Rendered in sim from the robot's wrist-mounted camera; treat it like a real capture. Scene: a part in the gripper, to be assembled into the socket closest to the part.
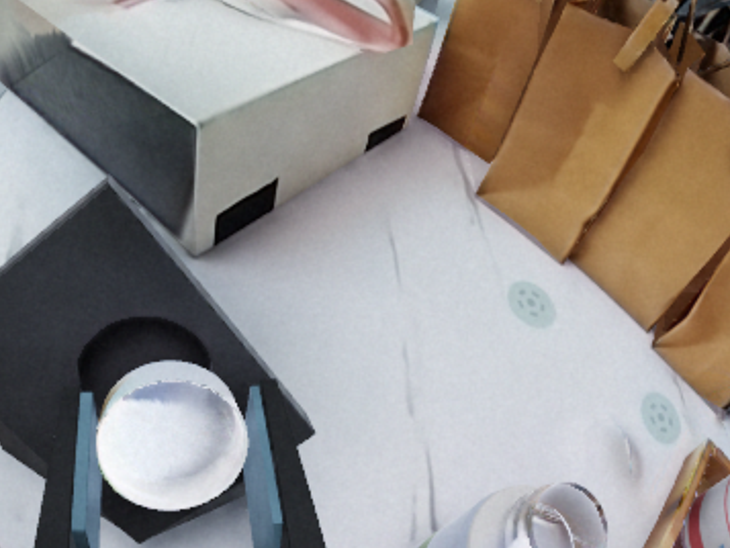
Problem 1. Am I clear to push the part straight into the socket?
Not yet. Tilt the part's rear end 5 degrees to the far side, pivoting on its leading end. Move the part 6 mm left and 6 mm to the near side. Then push it straight in.
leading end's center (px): (169, 423)
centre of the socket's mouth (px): (144, 379)
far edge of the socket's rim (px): (148, 436)
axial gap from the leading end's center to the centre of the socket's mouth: 15 mm
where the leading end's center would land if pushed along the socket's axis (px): (166, 396)
